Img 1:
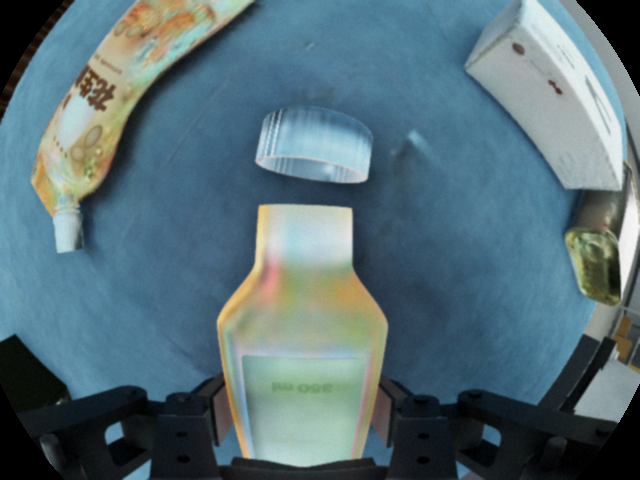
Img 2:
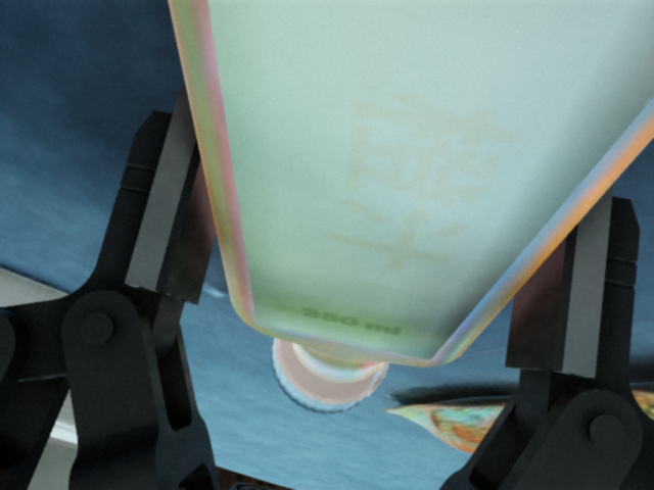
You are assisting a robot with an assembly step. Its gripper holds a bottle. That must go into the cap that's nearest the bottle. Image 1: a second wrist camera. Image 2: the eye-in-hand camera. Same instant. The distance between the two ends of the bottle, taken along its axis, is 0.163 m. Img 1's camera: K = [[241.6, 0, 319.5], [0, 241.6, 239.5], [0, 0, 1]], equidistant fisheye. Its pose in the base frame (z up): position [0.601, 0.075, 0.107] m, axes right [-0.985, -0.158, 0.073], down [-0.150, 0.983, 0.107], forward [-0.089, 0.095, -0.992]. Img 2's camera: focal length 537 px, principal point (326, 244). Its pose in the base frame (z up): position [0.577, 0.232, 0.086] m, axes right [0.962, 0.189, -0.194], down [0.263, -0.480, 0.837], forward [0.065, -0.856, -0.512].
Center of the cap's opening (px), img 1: (311, 171)
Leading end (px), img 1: (305, 207)
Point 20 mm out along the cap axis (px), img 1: (302, 225)
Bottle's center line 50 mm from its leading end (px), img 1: (302, 336)
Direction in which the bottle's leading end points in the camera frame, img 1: [0.04, -1.00, -0.09]
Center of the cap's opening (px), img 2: (333, 344)
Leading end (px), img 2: (341, 332)
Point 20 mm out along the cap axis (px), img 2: (346, 324)
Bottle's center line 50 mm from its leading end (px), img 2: (361, 257)
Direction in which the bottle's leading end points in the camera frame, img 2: [-0.07, 0.50, 0.86]
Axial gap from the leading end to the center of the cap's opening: 13.2 mm
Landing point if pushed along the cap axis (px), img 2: (333, 345)
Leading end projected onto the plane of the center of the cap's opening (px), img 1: (311, 171)
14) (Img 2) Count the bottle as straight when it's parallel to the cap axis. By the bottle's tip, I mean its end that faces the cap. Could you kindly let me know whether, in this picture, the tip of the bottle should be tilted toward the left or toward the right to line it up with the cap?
The tip should be tilted toward the left.
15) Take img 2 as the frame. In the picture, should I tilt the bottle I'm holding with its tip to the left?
Yes
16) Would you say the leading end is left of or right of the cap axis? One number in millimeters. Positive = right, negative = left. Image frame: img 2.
-0.1
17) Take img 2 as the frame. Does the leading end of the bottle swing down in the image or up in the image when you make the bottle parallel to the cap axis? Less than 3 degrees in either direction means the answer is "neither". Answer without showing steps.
neither
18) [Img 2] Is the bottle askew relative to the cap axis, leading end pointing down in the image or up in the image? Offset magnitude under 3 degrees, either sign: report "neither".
neither
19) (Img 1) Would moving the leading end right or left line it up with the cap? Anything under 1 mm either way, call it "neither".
neither
